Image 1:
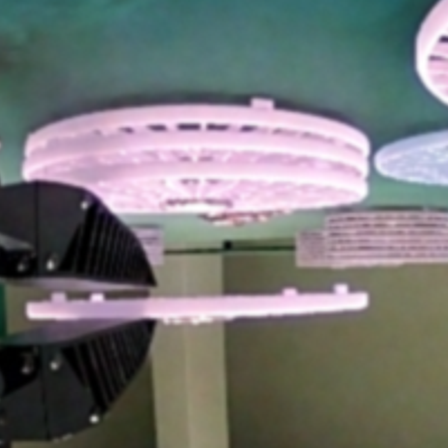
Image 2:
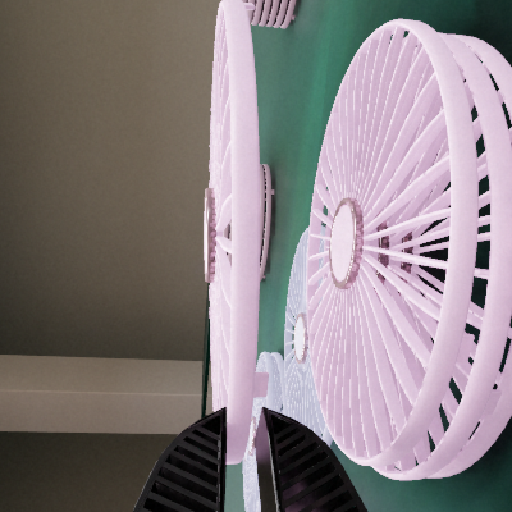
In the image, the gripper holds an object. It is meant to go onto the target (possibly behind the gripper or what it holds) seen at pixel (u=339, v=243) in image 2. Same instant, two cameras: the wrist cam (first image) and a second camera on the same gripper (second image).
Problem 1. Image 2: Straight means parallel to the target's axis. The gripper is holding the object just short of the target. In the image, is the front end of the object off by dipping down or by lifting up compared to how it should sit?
up
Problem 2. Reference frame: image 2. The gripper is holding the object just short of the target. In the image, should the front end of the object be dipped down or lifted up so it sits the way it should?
down
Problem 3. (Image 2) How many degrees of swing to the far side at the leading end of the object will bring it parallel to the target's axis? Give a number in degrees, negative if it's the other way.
-1
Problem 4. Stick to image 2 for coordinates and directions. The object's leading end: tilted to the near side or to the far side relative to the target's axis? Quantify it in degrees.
Far side, 1°
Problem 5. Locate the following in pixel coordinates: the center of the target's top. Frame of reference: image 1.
(196, 209)
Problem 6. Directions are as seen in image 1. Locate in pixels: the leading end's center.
(196, 290)
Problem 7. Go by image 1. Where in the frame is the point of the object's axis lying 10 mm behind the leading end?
(197, 314)
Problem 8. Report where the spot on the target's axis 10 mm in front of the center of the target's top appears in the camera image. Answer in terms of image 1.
(196, 232)
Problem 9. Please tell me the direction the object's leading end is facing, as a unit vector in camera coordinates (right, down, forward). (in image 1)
[-0.03, -1.00, 0.00]
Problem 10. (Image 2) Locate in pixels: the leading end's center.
(241, 235)
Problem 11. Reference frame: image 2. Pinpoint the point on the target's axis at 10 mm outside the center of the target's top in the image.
(311, 241)
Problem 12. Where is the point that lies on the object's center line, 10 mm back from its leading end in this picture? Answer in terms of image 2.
(211, 235)
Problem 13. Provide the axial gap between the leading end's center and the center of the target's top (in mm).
34.0 mm
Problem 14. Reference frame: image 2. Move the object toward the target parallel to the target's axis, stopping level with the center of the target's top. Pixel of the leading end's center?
(340, 241)
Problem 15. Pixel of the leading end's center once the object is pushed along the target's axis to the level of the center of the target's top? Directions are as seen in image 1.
(195, 209)
